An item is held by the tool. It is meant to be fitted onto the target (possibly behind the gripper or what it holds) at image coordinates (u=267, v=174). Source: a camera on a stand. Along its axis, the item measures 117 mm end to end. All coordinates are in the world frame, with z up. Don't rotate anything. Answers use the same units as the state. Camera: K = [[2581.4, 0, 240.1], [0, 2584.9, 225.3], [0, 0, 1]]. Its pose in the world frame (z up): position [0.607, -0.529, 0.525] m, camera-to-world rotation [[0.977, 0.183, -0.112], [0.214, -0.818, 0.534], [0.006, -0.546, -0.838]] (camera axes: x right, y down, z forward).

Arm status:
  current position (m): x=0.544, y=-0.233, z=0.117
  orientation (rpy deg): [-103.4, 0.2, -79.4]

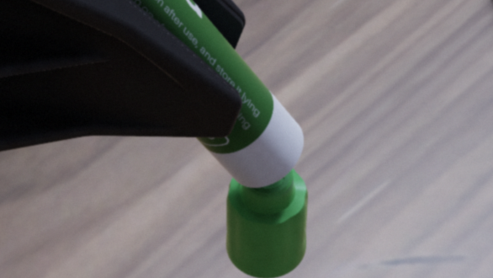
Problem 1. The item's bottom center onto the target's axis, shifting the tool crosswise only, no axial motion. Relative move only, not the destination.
x=0.000, y=0.000, z=0.000
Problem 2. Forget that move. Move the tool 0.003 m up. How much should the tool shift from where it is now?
x=0.000, y=0.000, z=0.003
